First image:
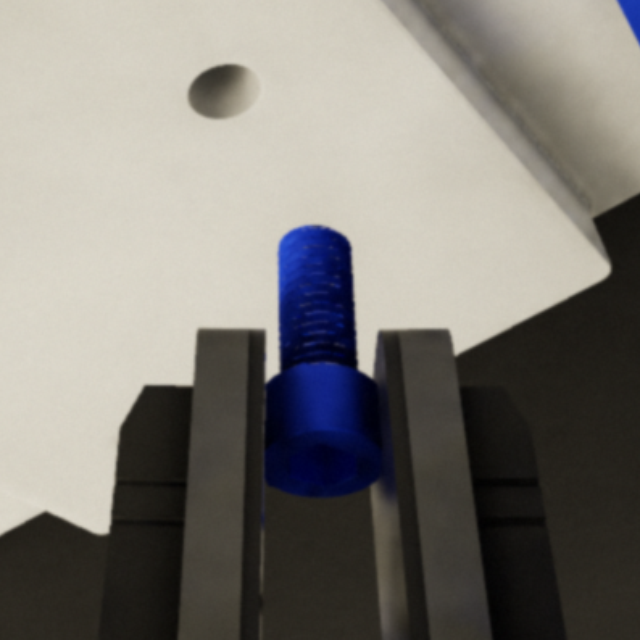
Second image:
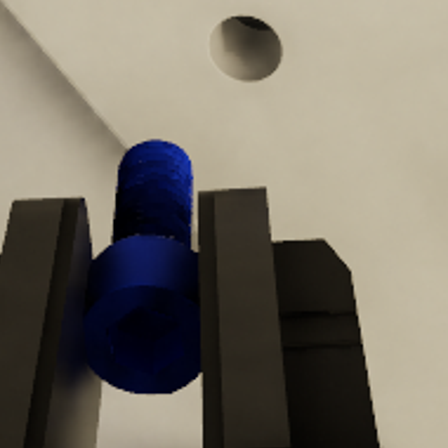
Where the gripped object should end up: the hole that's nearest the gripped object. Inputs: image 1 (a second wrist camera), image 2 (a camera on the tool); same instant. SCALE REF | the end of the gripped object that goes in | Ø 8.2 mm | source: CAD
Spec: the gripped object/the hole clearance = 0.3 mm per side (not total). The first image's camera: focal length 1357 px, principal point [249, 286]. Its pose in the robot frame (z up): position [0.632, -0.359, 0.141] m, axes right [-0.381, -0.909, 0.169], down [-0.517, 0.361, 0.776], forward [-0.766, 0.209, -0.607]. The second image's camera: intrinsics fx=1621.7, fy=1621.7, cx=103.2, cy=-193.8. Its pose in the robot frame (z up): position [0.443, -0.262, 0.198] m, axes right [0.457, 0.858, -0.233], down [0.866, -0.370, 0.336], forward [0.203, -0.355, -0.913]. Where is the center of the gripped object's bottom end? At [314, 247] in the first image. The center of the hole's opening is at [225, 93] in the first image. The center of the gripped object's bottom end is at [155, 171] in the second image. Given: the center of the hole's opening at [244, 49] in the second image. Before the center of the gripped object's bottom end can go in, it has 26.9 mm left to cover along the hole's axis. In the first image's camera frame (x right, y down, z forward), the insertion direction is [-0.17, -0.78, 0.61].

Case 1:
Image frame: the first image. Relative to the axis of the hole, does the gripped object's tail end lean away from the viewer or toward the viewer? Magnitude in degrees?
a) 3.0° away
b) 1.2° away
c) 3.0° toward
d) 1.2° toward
c
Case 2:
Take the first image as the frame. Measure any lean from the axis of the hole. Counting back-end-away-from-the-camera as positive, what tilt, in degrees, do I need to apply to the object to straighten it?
3.0 degrees
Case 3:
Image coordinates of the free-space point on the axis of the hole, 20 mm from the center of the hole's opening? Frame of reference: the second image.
[217, 133]
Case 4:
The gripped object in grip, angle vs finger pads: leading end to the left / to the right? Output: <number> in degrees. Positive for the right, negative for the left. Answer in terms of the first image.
-0.1
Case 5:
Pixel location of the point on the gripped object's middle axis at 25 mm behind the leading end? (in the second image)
[147, 318]
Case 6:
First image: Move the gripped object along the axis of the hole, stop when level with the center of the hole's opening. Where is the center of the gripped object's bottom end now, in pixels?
[271, 81]
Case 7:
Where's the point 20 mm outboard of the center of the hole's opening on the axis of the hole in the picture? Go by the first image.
[252, 213]
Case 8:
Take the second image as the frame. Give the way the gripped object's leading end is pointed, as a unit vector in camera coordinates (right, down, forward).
[0.06, -0.35, 0.93]
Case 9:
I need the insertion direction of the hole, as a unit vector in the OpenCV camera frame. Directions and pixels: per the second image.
[0.23, -0.34, 0.91]
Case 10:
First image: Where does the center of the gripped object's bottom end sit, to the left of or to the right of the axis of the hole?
right
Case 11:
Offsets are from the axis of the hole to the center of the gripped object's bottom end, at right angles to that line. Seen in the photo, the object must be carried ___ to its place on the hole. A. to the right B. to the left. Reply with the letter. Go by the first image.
B
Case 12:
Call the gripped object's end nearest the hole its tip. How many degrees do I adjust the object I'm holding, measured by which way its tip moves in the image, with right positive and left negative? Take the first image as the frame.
-9.5°
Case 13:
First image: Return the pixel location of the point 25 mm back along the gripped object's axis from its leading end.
[321, 436]
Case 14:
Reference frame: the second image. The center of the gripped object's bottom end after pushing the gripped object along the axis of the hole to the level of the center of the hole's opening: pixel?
[199, 54]
